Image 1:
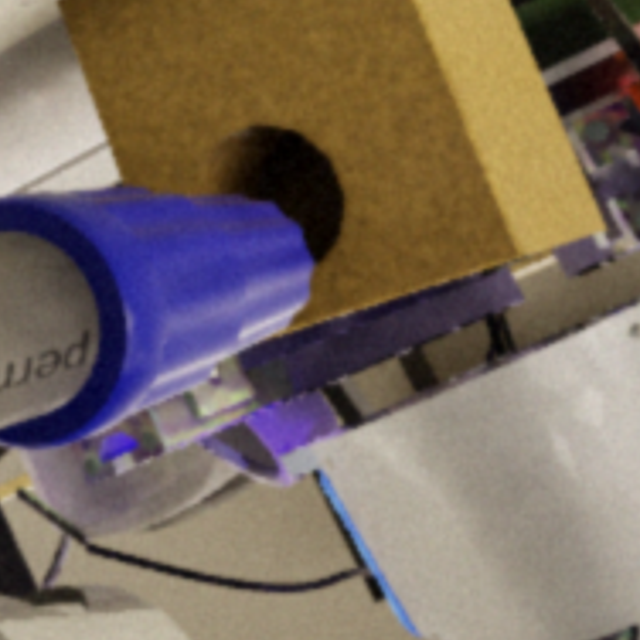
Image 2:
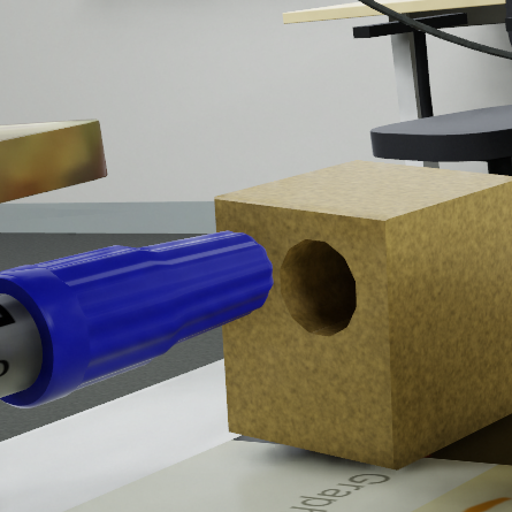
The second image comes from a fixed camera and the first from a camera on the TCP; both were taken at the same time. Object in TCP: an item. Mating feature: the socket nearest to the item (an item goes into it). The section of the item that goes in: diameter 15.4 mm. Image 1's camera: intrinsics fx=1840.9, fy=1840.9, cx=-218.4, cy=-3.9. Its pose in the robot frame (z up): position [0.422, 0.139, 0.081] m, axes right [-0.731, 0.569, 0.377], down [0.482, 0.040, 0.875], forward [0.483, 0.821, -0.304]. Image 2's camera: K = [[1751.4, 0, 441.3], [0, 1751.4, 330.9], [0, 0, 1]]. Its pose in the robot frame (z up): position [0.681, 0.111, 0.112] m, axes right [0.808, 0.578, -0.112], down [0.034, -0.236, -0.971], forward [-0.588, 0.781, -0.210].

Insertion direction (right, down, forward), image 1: [0.57, 0.04, 0.82]
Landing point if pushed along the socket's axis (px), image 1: (304, 252)
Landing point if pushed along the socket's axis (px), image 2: (306, 251)
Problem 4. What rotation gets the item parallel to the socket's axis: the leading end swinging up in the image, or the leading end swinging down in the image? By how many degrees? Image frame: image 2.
0 deg
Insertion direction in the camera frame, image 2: [0.58, -0.24, 0.78]
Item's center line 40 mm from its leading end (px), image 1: (73, 308)
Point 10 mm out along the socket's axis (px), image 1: (232, 208)
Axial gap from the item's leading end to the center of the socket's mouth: 1.55 cm
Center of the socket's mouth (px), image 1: (266, 203)
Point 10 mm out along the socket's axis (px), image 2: (279, 301)
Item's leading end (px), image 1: (251, 264)
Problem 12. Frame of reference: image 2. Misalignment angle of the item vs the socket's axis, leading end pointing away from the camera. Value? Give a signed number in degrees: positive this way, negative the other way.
0
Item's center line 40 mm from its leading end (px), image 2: (61, 326)
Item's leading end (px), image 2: (245, 270)
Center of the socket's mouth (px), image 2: (317, 288)
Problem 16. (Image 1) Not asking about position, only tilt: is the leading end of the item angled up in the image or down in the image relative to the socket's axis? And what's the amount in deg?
Up, 1 deg
